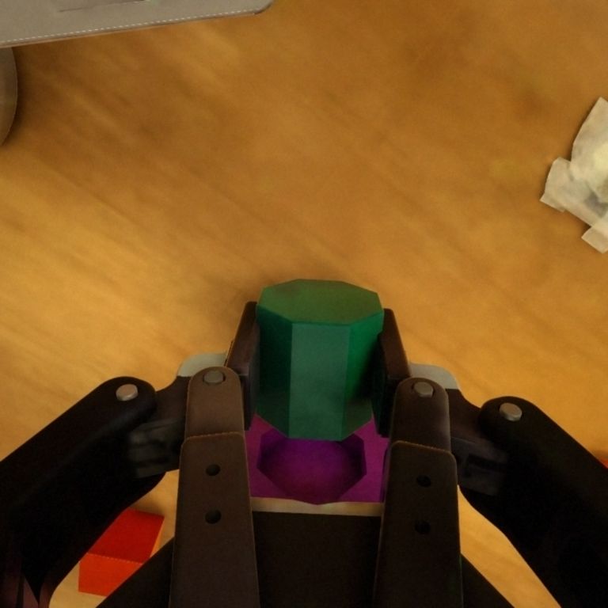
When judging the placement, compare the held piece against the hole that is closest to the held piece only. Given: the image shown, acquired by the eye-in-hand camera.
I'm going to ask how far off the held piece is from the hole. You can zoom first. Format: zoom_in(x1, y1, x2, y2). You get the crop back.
zoom_in(210, 230, 510, 530)
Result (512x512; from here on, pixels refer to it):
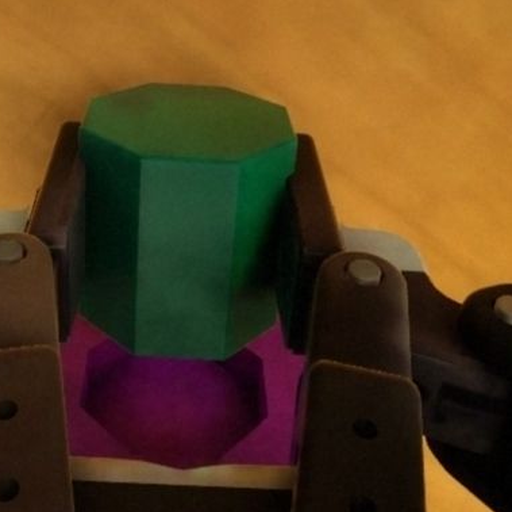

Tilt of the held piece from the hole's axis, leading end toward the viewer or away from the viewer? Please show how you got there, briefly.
If it were straight, the held piece would be seen about 51° from end-on
It's seen about 56° from end-on
Its back end leans 56 - 51 = 5° away from the viewer, so its leading end points toward the viewer
So: toward

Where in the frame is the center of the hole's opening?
[175, 381]

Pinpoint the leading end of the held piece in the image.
[179, 297]

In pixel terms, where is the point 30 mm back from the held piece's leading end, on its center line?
[187, 157]

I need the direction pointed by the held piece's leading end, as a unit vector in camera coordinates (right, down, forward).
[-0.04, 0.93, 0.36]

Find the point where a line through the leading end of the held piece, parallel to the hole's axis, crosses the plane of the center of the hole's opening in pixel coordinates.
[173, 379]
